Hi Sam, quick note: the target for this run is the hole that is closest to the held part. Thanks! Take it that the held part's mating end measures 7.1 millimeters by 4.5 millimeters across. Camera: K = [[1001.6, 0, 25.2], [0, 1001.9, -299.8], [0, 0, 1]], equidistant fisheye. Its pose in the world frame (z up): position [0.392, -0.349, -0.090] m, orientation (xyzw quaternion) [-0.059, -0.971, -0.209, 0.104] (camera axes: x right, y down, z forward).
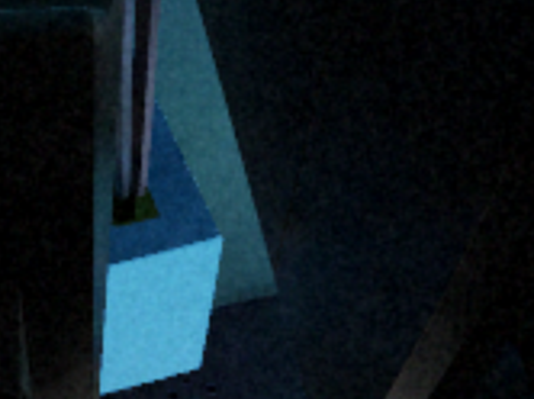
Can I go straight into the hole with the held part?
No. Swing the held part's back end 5° farther from the camera, pivoting on its leading end. Roll it 4° counterclockwise, as seen from its back end. Then slide it straight in.
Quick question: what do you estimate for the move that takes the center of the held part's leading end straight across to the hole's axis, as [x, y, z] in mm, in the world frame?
[0.5, 0.0, 0.6]
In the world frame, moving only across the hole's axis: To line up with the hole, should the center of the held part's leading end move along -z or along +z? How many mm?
0.6 mm +z
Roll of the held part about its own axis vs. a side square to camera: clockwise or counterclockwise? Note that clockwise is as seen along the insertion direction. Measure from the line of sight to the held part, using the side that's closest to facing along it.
Counterclockwise
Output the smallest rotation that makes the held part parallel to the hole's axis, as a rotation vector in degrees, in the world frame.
[5, 0, -1]
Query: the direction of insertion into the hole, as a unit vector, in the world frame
[0.03, 1.00, 0.00]
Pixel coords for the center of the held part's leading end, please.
[128, 184]
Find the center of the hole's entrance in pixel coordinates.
[125, 196]
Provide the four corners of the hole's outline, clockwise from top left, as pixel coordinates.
[95, 179], [137, 169], [156, 214], [112, 224]
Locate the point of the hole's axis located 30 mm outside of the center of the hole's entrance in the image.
[129, 68]
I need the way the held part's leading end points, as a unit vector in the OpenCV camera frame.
[0.04, 0.87, 0.49]
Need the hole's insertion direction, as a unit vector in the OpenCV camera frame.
[0.04, 0.91, 0.41]
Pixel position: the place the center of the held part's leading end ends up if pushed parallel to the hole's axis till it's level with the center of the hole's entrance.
[127, 193]
